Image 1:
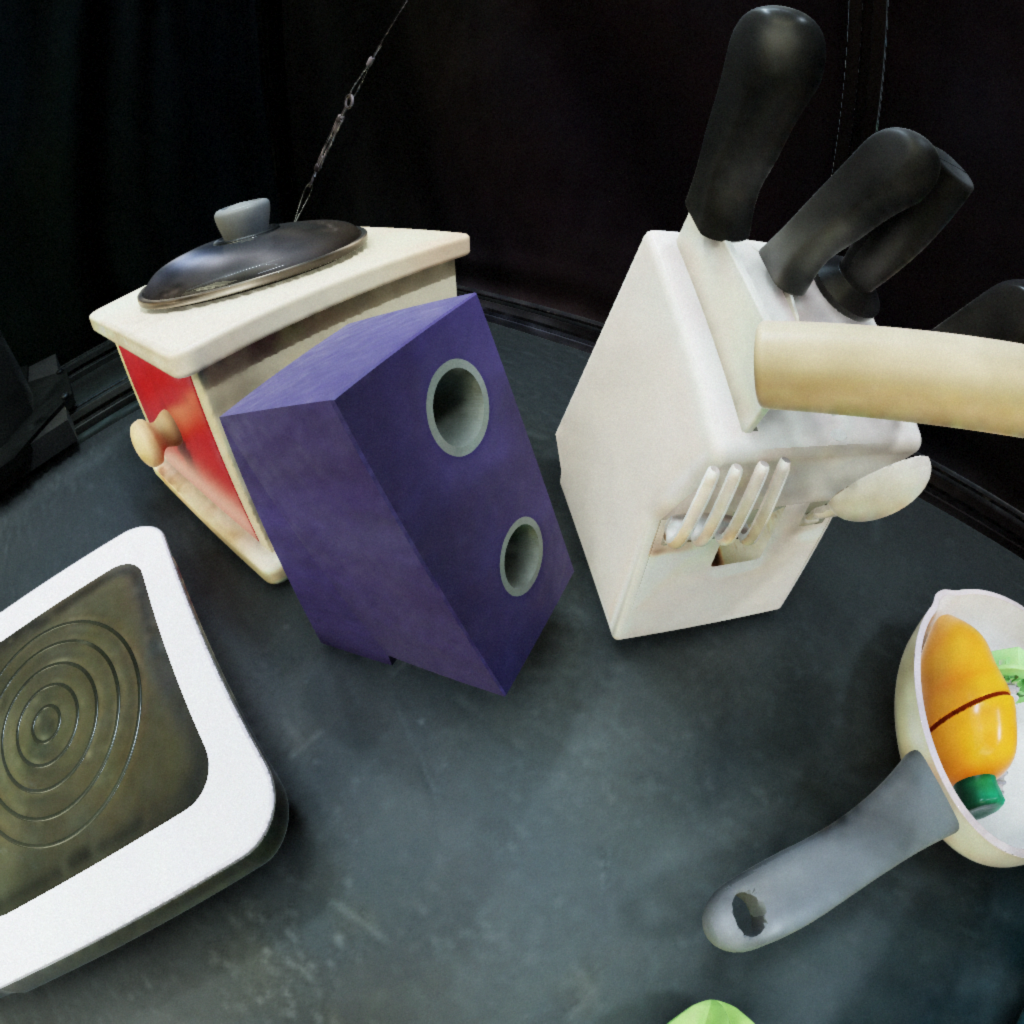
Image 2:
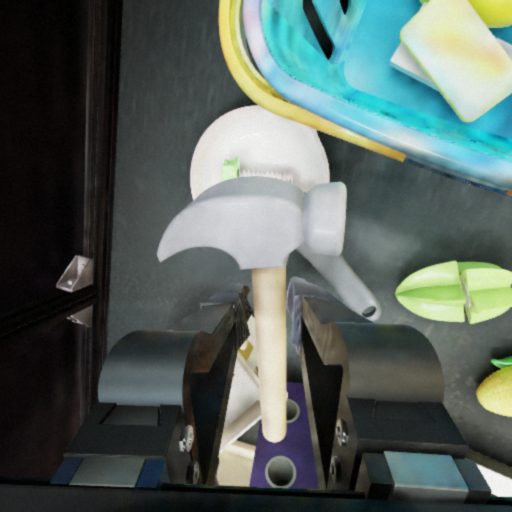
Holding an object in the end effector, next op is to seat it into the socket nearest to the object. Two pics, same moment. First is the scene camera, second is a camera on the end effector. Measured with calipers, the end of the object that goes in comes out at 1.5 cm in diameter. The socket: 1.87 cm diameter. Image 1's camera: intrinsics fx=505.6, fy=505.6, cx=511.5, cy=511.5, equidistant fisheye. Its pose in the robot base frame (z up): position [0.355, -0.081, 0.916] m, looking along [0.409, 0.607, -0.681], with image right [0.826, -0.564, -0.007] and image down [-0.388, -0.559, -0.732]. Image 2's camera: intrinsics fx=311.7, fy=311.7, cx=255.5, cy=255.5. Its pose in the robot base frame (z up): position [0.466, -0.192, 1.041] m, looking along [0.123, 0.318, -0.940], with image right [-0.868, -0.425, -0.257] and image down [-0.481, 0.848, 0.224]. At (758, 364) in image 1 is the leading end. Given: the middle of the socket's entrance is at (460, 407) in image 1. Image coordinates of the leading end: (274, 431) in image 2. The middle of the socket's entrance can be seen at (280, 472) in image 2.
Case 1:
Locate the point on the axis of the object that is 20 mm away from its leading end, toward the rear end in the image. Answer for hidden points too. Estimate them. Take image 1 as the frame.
(875, 371)

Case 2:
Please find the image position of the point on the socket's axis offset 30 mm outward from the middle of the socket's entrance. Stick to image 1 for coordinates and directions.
(577, 402)

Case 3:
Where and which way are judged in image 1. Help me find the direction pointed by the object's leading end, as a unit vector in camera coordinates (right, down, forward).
[-0.82, -0.11, 0.56]

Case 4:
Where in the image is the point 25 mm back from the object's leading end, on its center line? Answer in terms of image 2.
(273, 405)

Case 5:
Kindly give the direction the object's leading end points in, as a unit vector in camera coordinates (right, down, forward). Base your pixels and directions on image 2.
[0.06, 0.86, 0.50]

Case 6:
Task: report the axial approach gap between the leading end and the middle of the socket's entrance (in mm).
66.2

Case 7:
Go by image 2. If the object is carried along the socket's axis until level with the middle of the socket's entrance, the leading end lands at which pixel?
(280, 484)

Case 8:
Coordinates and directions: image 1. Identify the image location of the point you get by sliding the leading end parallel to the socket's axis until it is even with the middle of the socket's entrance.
(445, 379)

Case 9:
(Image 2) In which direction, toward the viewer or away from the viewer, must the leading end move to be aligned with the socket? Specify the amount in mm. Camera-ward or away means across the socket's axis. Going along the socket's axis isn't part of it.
8.0 mm away

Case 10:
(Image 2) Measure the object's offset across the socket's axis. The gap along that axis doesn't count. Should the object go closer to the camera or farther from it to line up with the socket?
Farther

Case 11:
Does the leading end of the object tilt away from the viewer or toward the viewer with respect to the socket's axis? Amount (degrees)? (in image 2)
0°

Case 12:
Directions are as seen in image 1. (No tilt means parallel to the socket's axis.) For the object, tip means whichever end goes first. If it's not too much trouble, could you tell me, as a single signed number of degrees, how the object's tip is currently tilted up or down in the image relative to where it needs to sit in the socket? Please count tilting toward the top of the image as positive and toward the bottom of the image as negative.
+2°

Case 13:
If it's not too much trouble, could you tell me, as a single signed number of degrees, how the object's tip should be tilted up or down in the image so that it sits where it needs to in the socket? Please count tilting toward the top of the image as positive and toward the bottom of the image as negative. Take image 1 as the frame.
-2°
